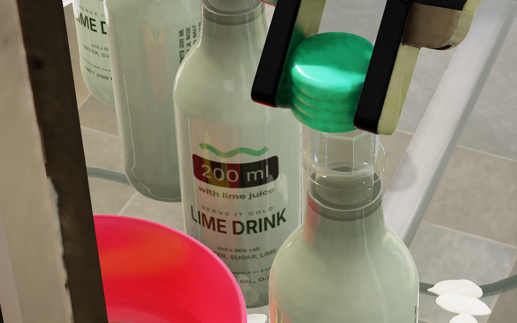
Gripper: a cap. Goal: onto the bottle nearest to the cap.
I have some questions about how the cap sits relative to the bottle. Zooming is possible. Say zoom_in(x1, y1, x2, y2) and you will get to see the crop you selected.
zoom_in(260, 0, 450, 190)
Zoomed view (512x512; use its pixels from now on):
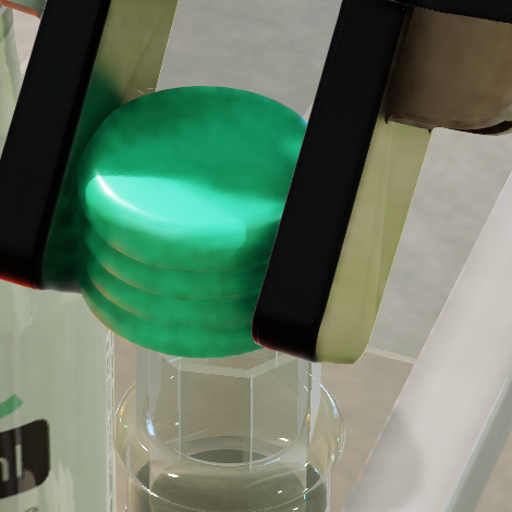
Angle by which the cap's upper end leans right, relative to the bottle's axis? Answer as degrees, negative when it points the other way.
0.6
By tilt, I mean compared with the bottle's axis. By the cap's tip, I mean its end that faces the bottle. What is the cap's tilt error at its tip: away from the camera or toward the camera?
The tip is off by 2.2° away from the camera.
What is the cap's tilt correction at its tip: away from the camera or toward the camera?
The tip needs 2.2° toward the camera.
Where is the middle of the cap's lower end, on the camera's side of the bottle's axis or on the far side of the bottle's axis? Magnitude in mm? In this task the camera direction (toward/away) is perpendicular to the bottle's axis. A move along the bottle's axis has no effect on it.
10.3 mm to the camera's side
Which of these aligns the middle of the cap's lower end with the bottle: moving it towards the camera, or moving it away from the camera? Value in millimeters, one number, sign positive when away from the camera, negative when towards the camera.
10.3
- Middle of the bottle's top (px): (229, 319)
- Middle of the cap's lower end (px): (202, 282)
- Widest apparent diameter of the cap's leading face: 249 px
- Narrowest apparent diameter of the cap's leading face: 159 px
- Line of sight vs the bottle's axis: 51.8 degrees
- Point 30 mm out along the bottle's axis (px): (231, 91)
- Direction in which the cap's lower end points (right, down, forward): [0.02, 0.74, 0.67]
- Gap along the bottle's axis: 13.0 mm
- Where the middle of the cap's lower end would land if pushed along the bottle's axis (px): (202, 379)
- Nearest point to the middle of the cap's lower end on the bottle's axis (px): (230, 223)
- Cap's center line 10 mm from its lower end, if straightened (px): (202, 205)
